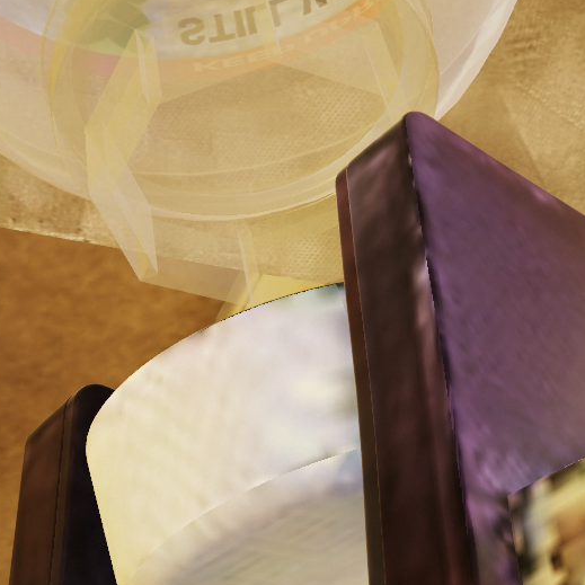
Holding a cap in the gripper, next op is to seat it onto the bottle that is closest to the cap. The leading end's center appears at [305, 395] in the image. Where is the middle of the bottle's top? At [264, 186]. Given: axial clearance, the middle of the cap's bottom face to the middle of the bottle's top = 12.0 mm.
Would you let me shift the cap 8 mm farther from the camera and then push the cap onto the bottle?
Not yet. That move goes the wrong way. Swing the cap's tail end 5.6° left and 15.7° closer to the camera, pivoting on its leading end. Move the cap 8 mm closer to the camera. Then slide it straight on.
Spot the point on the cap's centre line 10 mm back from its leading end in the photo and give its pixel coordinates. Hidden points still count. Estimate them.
[351, 541]
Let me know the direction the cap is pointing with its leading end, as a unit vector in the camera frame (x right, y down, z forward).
[-0.28, -0.76, 0.59]
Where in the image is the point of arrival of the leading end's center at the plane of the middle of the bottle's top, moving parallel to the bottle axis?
[278, 266]
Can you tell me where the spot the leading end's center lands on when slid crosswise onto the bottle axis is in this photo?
[291, 313]
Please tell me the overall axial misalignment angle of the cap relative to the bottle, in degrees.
16.6°
